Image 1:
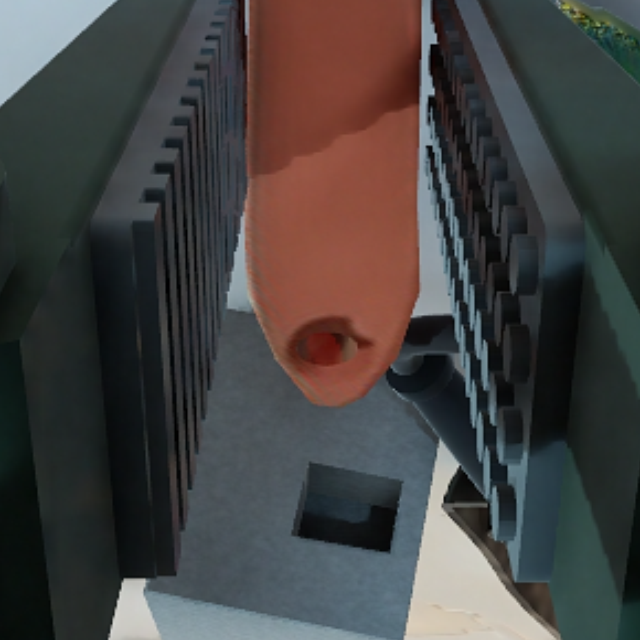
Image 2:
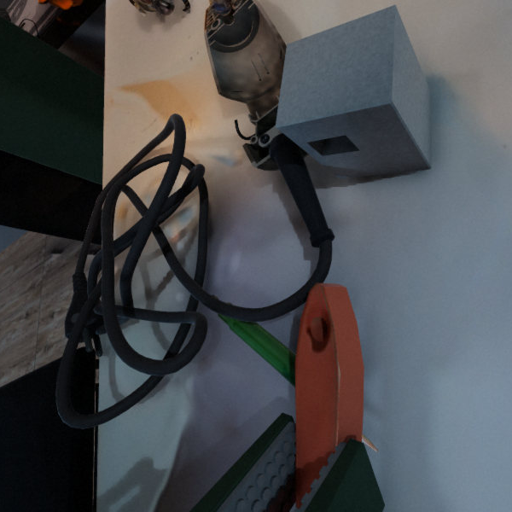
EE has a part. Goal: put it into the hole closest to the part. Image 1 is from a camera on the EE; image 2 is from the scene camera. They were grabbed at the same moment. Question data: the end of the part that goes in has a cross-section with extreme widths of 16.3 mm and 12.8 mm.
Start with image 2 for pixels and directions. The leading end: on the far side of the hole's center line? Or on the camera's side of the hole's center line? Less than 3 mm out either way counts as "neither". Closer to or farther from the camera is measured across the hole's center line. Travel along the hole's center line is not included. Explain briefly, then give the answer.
Image 2: leading end at (330, 283), hole at (333, 146)
Image 1: leading end at (331, 368), hole at (347, 507)
Let g be the gap along the axis, d the offset away from image 2's camera, and s the offset to the right in image 2
s ≈ 3.2 mm
In image 2 it looks 48.7 mm out along the axis: 0.9 g + 0.44 d - 0.01 s = 48.7
In image 1 it looks 18.7 mm out along the axis: 0.34 g + 0.78 d + 0.53 s = 18.7
Solving: g = 55.3 mm, d = -2.3 mm
Final answer: neither
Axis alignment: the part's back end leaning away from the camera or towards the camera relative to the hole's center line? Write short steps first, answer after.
Leading end at (330, 283)
50 mm back along its center line: (323, 437)
If it were straight, that would be at (317, 441)
The difference has a component of 4.3 px away from the camera
At about 1.11 px/mm, that's 4.3 / 1.11 = 3.9 mm
Its back end leans asin(3.9 / 50) = 4° that way, so its leading end points towards the camera
Final answer: Away
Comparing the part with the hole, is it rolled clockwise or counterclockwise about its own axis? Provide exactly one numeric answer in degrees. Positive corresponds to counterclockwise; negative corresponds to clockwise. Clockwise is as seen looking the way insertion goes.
12
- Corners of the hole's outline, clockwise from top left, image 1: (307, 461), (403, 480), (389, 555), (290, 535)
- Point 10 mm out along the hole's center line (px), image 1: (349, 487)
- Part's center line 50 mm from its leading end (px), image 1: (349, 120)
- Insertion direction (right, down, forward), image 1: [-0.05, 0.48, 0.87]
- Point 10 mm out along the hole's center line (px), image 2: (331, 168)
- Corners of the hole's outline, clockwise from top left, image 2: (306, 142), (345, 135), (359, 150), (322, 156)
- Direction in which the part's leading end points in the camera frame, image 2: [0.06, -0.98, 0.20]
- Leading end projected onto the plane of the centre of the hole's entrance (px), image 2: (341, 144)
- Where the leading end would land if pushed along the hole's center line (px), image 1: (325, 506)
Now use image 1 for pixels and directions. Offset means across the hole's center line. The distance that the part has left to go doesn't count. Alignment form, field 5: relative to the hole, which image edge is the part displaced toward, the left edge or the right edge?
Left edge
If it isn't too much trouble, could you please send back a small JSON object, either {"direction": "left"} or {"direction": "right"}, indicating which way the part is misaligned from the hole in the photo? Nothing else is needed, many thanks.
{"direction": "left"}
